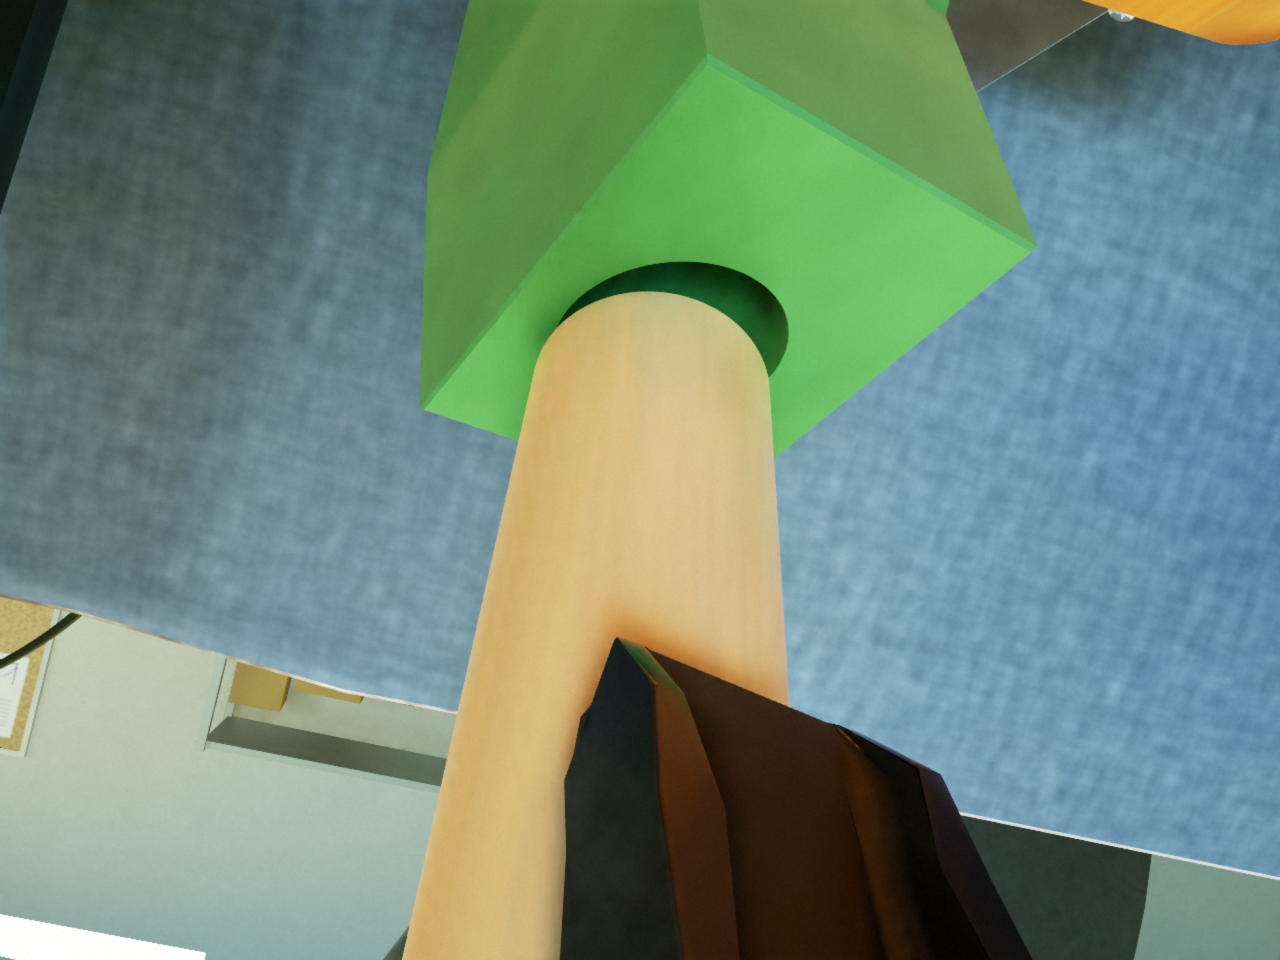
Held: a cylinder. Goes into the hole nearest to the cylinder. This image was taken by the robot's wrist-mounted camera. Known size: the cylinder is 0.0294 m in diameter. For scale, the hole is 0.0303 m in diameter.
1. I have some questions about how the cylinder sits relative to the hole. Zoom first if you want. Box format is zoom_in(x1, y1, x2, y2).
zoom_in(290, 110, 1070, 890)
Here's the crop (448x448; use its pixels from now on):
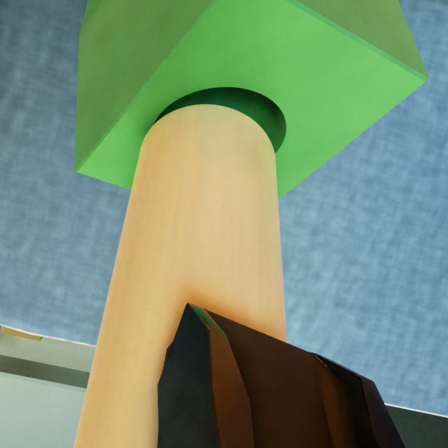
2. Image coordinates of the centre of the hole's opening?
(218, 136)
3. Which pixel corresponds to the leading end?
(207, 163)
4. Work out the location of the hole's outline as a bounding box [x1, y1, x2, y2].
[150, 87, 286, 178]
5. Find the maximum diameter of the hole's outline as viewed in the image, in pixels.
137 px
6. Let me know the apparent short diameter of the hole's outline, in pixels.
90 px
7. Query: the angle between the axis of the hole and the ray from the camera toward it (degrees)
49°
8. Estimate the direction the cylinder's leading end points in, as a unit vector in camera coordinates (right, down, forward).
[0.05, -0.63, 0.78]
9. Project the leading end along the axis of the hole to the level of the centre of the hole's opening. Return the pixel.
(204, 138)
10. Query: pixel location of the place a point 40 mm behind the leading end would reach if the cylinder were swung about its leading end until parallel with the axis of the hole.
(226, 334)
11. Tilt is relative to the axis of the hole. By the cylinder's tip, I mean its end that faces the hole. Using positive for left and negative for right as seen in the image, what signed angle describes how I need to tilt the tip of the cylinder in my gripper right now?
6°
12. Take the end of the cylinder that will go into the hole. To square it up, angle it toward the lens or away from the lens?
Toward the lens
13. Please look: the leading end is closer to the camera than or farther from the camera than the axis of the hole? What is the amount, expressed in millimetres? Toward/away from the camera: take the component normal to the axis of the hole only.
0 mm
